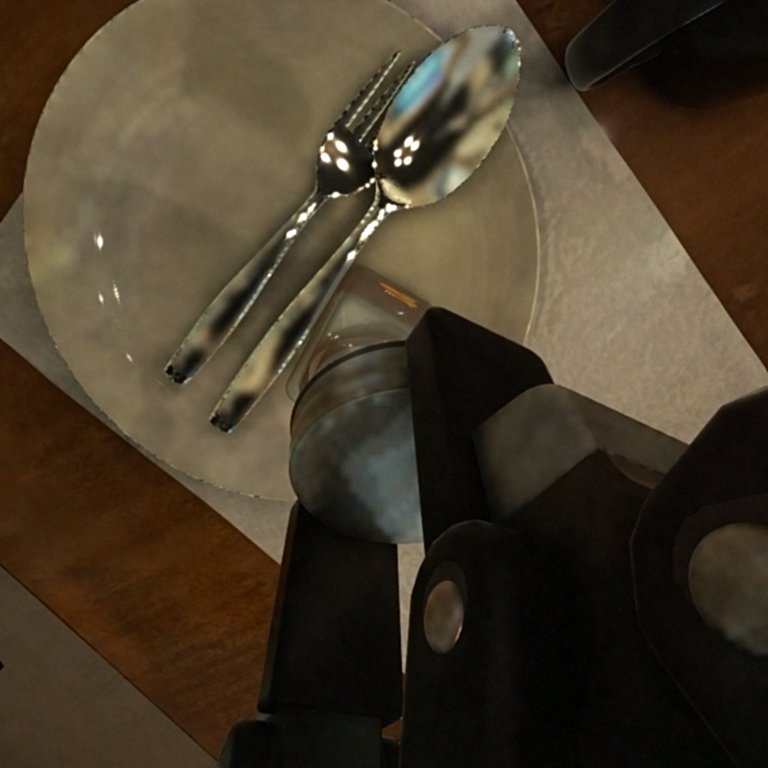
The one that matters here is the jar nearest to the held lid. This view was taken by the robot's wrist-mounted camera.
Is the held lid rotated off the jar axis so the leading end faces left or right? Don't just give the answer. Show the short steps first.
Leading end at (405, 432)
10 mm back along its center line: (409, 473)
If it were straight, that would be at (407, 458)
The difference has a component of 3.5 px right
At about 5.75 px/mm, that's 3.5 / 5.75 = 0.6 mm
Its rear end leans asin(0.6 / 10) = 3° that way, so its leading end points left
=> left
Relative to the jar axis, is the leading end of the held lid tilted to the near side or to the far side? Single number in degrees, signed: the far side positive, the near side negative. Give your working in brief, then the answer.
If it were straight, the held lid would be seen about 26° from end-on
It's seen about 45° from end-on
Its rear end leans 45 - 26 = 19° to the far side, so its leading end points to the near side
=> -19
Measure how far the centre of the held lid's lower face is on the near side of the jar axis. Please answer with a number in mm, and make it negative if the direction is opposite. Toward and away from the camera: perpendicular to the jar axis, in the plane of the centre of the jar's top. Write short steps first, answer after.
Leading end at (405, 432), jar at (366, 402)
Gap along the axis ≈ 35.9 mm
Pushed straight on, it lands at (401, 372)
Its miss has a component of 32.1 px to the near side
Scale that way ≈ 3.44 px/mm
Offset = 32.1 / 3.44 = 9.3 mm
=> 9.3
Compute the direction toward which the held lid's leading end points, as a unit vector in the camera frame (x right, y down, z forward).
[-0.03, -0.63, 0.78]
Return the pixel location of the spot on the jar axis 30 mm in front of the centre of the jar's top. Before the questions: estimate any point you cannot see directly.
(358, 457)
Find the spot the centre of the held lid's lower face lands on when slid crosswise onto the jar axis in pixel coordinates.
(356, 472)
